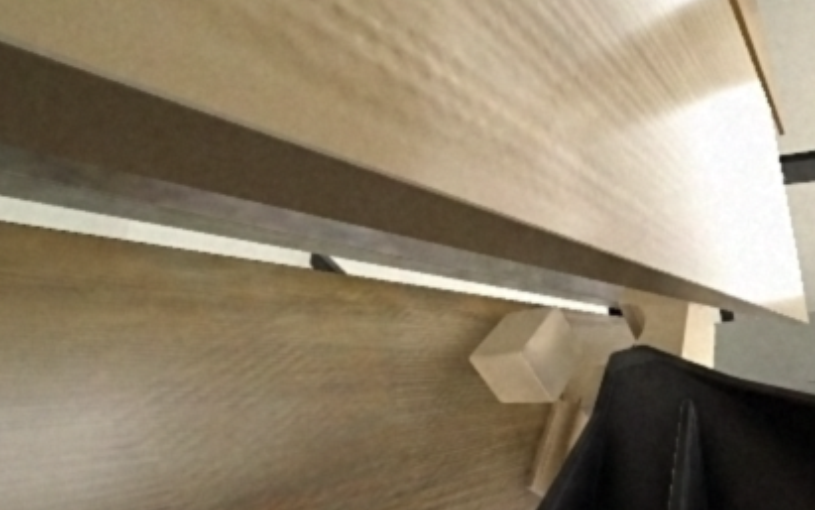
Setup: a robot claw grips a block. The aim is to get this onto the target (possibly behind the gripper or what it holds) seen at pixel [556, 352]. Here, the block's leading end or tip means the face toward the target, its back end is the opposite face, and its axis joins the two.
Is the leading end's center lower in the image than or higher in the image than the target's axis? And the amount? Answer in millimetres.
lower, 6.2 mm
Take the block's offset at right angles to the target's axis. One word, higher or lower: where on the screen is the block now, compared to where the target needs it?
lower
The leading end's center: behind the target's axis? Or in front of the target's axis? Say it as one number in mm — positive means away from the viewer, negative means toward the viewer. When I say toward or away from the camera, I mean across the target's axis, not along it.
-3.1
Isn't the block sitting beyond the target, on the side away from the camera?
No
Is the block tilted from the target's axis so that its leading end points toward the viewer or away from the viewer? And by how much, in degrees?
toward, 5.4°
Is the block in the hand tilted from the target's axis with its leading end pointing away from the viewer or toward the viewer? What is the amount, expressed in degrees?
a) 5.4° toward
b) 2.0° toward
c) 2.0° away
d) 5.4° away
a
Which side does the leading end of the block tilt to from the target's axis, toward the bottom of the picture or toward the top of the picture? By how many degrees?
down, 3.3°
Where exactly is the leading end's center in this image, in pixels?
(622, 363)
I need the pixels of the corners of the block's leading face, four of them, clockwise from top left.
(625, 284), (650, 336), (618, 468), (578, 405)
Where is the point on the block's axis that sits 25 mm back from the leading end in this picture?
(688, 354)
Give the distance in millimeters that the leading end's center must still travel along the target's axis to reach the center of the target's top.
32.7 mm
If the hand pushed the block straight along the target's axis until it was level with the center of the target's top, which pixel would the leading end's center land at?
(552, 368)
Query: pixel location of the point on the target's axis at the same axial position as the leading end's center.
(625, 346)
